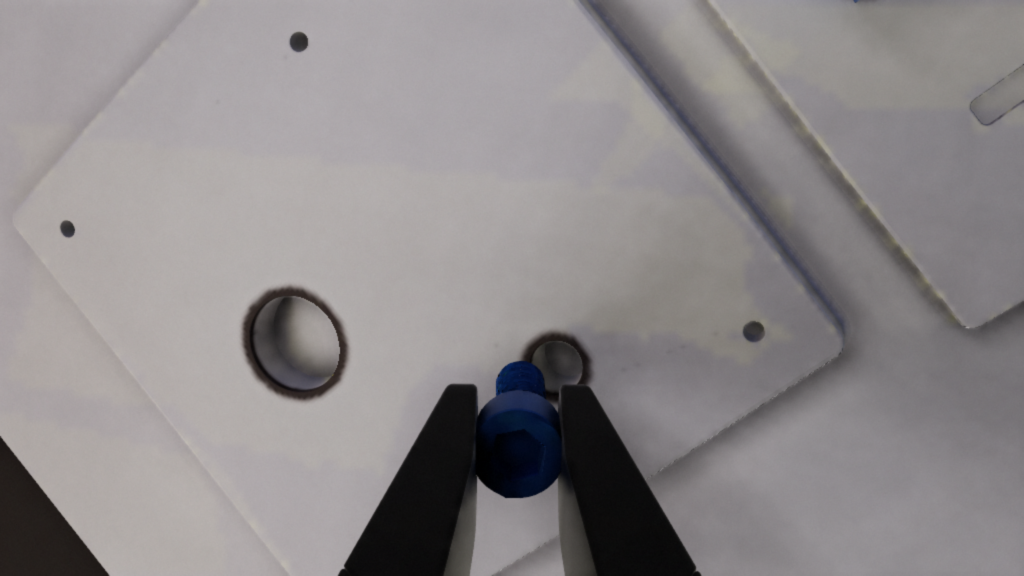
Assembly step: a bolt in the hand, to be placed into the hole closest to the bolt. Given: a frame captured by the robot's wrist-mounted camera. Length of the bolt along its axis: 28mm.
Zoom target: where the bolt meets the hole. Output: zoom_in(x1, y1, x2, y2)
zoom_in(390, 260, 660, 530)
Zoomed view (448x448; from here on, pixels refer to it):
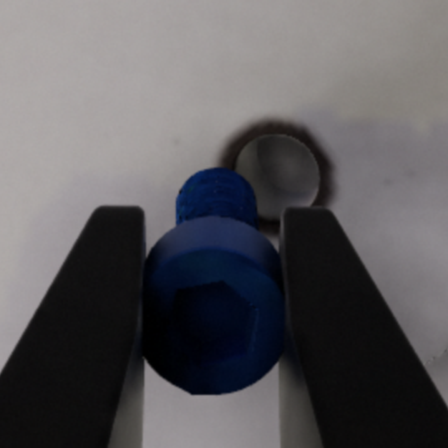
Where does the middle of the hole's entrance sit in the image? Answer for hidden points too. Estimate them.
x=274, y=179
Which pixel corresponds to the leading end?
x=216, y=204
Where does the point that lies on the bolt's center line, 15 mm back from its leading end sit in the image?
x=215, y=261
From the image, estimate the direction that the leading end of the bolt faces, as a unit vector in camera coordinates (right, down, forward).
[0.02, -0.23, 0.97]
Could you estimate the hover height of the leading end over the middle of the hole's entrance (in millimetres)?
7.7
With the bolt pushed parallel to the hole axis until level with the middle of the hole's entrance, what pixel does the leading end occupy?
x=237, y=180
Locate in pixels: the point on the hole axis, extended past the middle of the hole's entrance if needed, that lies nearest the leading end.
x=255, y=203
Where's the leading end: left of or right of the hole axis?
Left
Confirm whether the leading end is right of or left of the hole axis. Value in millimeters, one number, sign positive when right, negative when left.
-3.9
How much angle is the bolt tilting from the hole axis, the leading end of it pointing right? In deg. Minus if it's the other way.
-15
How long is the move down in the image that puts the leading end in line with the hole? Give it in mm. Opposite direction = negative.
-0.5
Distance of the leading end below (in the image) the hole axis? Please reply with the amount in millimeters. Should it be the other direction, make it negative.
0.5
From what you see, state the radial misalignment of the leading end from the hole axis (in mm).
3.9
